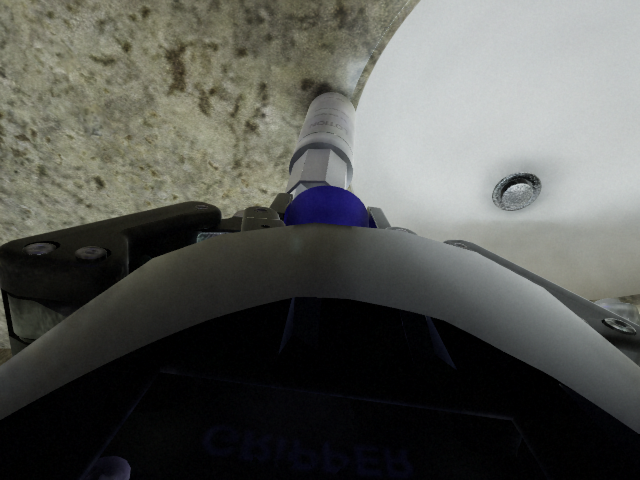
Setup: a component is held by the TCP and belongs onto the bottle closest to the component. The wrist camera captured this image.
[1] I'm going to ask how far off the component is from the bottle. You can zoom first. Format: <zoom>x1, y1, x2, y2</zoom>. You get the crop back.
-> <zoom>220, 90, 410, 280</zoom>
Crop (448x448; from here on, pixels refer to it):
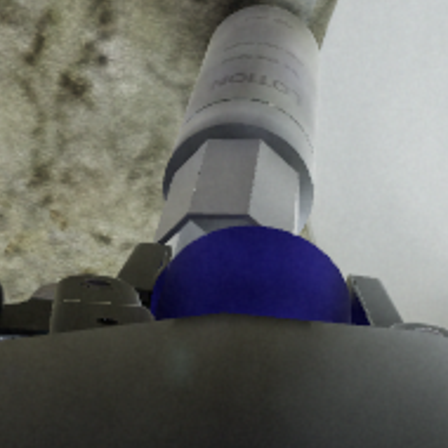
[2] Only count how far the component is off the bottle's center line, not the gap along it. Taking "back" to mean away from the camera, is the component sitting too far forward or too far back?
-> too far forward
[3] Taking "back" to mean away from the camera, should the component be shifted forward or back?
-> back
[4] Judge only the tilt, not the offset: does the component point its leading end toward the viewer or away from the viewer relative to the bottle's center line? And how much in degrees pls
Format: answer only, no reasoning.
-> 1 degree away
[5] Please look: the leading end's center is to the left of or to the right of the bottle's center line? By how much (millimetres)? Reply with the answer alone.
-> 7 mm right
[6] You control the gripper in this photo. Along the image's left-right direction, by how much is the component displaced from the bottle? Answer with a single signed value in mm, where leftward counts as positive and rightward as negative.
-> -7 mm
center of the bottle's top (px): (221, 275)
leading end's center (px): (253, 309)
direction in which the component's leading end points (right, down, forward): [0.08, -0.63, 0.77]
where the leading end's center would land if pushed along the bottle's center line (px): (259, 265)
